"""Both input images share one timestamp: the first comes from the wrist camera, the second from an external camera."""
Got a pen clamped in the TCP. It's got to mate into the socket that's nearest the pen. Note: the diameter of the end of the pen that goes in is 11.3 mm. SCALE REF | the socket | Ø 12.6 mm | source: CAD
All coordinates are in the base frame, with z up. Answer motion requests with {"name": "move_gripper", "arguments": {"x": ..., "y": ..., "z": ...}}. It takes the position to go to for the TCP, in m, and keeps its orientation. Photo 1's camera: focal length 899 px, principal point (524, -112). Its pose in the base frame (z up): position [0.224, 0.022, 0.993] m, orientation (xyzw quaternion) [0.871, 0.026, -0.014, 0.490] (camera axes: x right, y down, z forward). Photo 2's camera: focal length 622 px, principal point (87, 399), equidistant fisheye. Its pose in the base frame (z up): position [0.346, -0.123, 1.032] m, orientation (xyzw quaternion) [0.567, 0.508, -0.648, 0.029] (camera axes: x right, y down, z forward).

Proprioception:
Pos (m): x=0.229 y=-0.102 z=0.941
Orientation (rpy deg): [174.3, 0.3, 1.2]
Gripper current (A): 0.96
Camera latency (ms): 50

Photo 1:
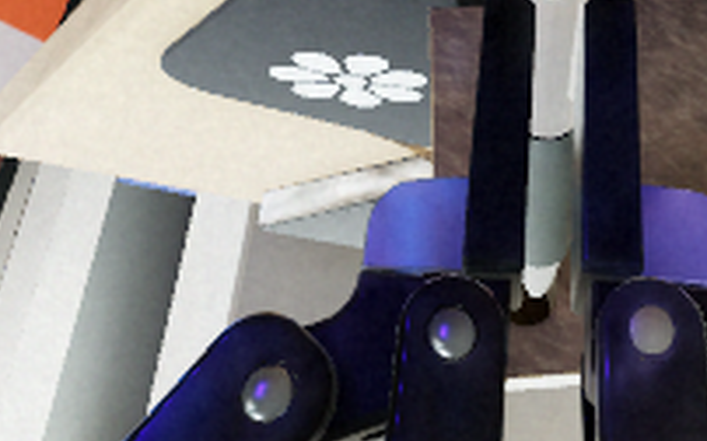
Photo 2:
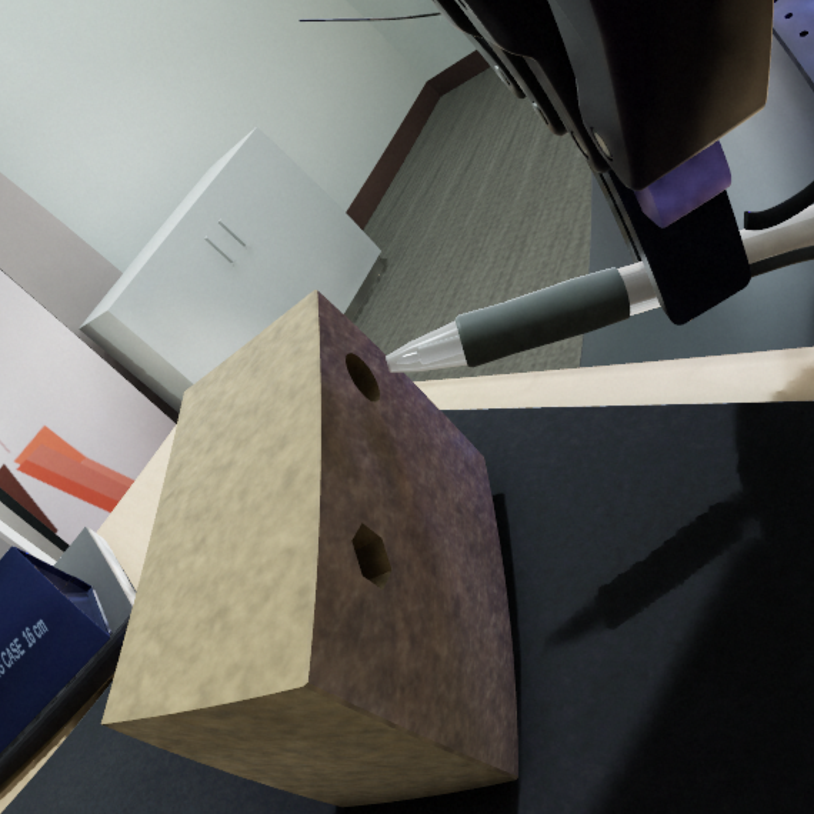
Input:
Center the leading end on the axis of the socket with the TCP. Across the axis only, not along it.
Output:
{"name": "move_gripper", "arguments": {"x": 0.227, "y": -0.102, "z": 0.941}}

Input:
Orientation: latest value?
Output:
[174.3, 0.3, 1.2]
